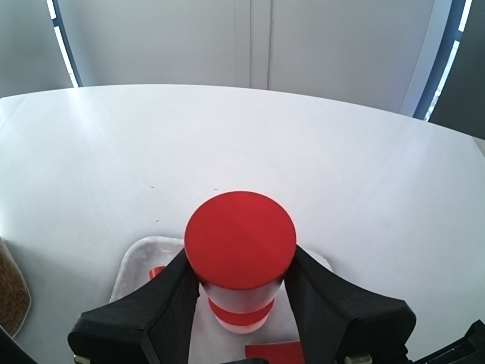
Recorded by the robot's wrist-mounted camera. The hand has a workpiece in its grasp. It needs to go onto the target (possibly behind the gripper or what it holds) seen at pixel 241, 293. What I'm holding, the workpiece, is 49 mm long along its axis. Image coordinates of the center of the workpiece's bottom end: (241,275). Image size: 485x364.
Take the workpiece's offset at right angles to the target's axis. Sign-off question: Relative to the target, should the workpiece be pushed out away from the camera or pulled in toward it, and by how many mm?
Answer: In toward the camera, 3 mm

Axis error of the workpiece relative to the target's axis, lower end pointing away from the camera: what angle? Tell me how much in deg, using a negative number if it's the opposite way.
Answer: 1

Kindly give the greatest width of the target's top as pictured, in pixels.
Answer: 67 px

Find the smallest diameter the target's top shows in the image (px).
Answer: 62 px

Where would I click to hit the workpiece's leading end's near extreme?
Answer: (243,313)

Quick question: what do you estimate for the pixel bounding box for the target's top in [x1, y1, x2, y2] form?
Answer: [207, 262, 274, 325]

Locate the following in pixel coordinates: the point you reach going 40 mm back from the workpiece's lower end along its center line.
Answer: (240,244)

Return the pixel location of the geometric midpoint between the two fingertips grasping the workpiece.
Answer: (240,262)

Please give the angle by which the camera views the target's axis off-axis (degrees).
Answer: 16 degrees

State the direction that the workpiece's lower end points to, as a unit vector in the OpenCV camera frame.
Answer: [0.01, 0.65, 0.76]

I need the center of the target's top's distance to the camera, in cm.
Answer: 16.9 cm

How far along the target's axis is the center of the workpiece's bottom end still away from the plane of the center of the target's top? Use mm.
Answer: Hard to tell at this size: probably 20 to 38 mm. A closer look would settle it.

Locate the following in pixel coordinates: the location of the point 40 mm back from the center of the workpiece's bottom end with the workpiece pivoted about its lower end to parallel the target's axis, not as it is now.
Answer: (240,243)

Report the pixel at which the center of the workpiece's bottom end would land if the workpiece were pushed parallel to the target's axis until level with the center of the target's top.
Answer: (242,289)
